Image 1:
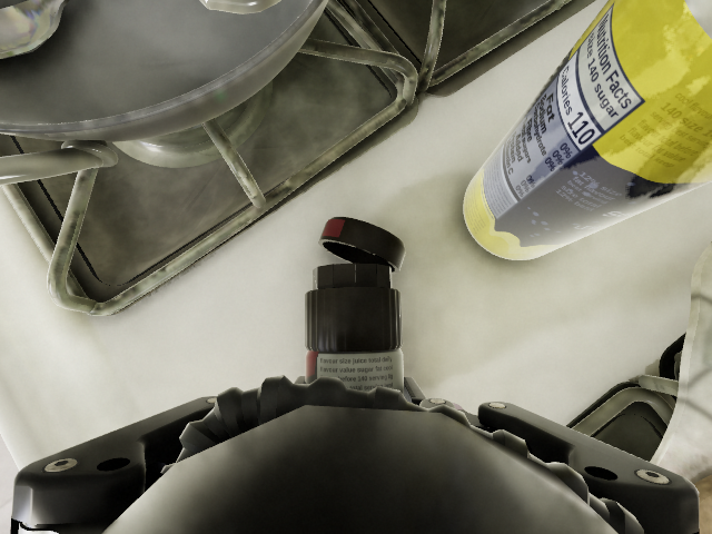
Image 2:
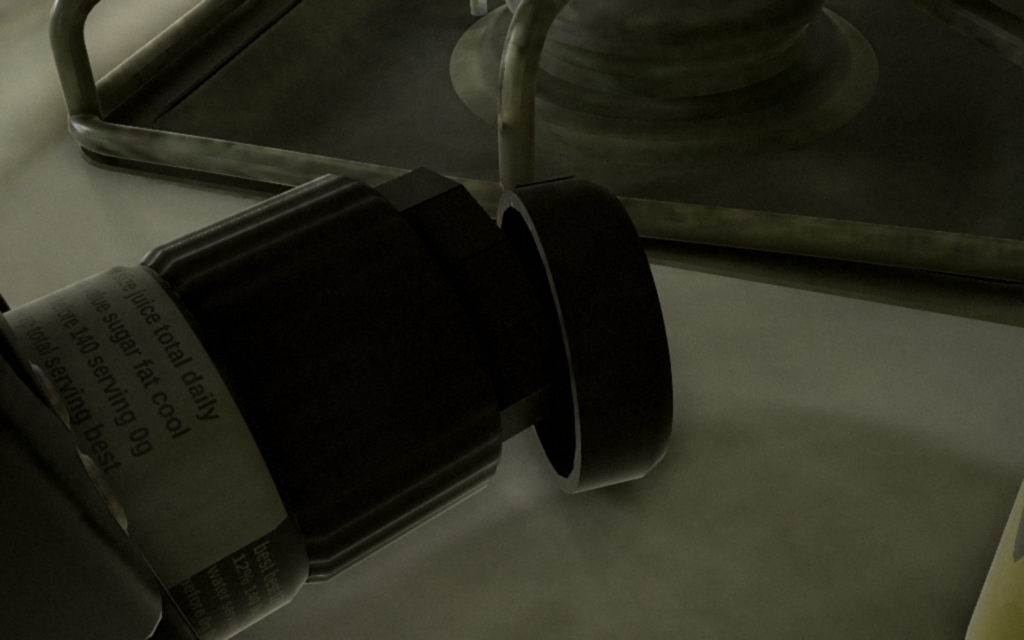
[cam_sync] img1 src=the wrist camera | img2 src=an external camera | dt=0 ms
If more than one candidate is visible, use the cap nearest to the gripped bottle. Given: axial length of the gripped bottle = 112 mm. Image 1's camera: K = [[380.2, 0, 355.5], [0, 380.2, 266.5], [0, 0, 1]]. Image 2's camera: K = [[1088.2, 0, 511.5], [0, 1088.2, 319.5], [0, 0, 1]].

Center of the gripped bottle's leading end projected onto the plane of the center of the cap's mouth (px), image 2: (531, 286)
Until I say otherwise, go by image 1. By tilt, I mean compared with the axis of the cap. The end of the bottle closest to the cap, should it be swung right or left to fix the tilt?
It should be swung right.
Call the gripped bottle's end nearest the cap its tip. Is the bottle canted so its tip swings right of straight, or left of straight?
Left
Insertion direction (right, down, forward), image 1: [0.35, -0.92, 0.17]
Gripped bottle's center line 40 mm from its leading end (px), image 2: (180, 446)
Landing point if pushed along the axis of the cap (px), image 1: (358, 253)
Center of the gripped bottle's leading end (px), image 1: (352, 269)
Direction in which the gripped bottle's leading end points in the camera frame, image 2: [0.81, -0.43, 0.41]
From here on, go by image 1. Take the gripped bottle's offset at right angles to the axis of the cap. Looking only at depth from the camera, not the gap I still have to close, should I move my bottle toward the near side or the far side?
Toward the far side.
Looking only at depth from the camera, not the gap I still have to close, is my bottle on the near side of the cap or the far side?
It's on the near side.
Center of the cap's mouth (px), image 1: (358, 257)
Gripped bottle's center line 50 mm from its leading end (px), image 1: (354, 383)
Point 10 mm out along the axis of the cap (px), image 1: (351, 276)
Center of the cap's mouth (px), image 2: (534, 342)
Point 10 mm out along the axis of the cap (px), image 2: (462, 357)
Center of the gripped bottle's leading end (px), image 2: (472, 298)
